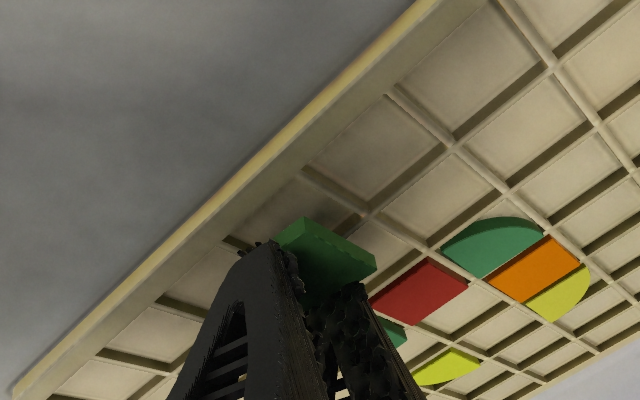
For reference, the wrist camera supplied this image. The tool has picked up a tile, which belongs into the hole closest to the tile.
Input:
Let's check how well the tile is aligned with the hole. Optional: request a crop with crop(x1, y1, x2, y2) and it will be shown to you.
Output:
crop(210, 100, 450, 340)
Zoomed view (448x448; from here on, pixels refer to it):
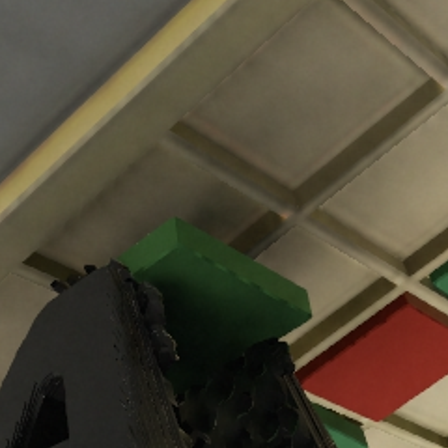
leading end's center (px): (176, 301)
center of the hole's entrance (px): (156, 240)
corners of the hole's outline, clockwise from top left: (20, 262), (155, 139), (286, 218), (157, 324)
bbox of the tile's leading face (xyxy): [40, 213, 309, 373]
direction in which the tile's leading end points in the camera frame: [-0.11, -0.74, 0.67]
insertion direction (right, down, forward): [-0.24, -0.69, 0.69]
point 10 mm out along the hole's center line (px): (172, 293)
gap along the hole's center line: 11.5 mm
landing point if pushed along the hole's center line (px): (158, 239)
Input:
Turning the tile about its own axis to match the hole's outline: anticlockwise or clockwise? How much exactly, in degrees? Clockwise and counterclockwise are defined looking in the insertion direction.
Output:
clockwise, 1°
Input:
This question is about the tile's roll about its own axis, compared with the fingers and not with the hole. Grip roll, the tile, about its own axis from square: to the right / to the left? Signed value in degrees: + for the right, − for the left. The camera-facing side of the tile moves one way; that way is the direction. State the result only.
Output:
1
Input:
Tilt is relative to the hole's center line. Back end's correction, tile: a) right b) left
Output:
a
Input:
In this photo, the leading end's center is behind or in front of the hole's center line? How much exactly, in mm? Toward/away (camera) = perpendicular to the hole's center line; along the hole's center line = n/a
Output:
0.0 mm
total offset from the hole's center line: 0.2 mm
